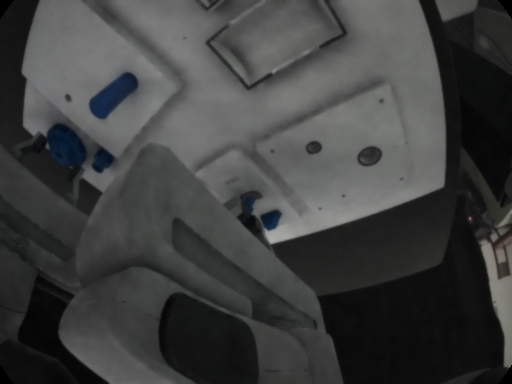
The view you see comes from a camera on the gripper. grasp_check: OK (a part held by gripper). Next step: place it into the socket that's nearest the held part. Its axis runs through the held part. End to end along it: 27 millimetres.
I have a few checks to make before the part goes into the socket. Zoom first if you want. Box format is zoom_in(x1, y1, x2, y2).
zoom_in(200, 140, 300, 240)
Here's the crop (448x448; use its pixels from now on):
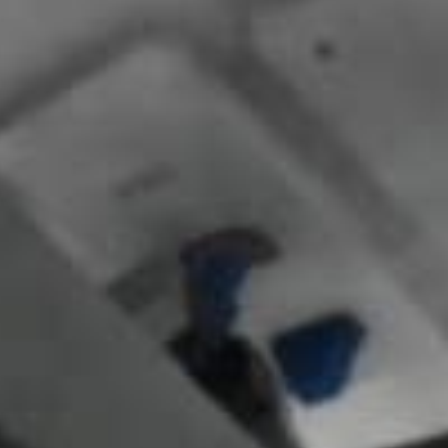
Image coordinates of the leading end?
(214, 269)
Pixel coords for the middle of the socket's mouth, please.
(226, 255)
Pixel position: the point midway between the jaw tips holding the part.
(194, 327)
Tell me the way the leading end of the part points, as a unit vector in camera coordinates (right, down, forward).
[0.33, -0.73, 0.60]
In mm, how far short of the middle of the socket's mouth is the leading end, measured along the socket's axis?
2.6 mm
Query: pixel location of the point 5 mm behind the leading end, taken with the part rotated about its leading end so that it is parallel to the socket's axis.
(212, 288)
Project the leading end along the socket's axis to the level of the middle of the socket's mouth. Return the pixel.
(215, 260)
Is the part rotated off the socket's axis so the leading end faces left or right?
right
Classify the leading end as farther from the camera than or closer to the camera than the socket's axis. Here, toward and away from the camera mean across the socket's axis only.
farther
